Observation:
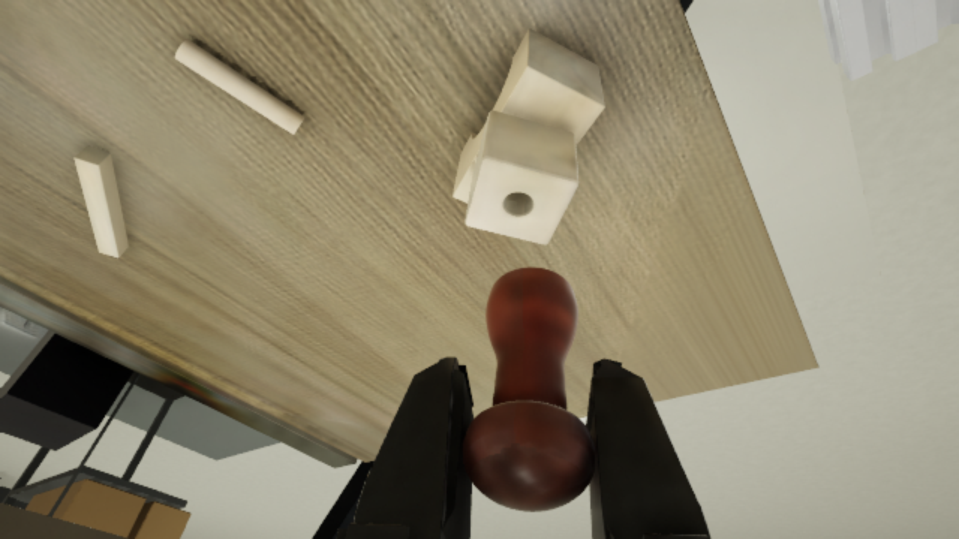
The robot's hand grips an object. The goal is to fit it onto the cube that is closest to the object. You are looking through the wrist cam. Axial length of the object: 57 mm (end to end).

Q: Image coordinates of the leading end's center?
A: (531, 297)
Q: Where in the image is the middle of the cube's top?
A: (518, 206)
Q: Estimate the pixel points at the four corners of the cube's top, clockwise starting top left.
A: (483, 157), (580, 183), (547, 247), (461, 226)
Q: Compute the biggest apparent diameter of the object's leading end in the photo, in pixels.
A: 86 px
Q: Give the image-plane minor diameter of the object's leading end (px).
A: 61 px
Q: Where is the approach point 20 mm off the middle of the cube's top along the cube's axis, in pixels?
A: (515, 250)
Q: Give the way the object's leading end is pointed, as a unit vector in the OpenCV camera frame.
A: [0.10, -0.66, 0.75]
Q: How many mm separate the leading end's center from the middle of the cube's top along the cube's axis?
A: 33.1 mm
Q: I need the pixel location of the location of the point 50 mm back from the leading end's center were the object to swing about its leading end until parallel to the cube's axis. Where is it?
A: (528, 479)
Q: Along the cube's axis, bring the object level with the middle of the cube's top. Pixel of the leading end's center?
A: (533, 219)
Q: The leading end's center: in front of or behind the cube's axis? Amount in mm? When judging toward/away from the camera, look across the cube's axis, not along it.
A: Behind, 5.3 mm
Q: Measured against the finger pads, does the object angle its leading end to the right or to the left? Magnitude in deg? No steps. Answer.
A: Right, 2°
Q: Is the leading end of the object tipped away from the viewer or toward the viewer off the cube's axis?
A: Away
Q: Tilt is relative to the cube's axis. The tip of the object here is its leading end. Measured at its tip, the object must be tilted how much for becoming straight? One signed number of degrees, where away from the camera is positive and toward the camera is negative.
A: -6°
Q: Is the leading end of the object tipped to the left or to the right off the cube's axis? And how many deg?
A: 0°
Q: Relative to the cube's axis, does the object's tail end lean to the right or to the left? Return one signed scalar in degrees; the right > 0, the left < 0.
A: 0
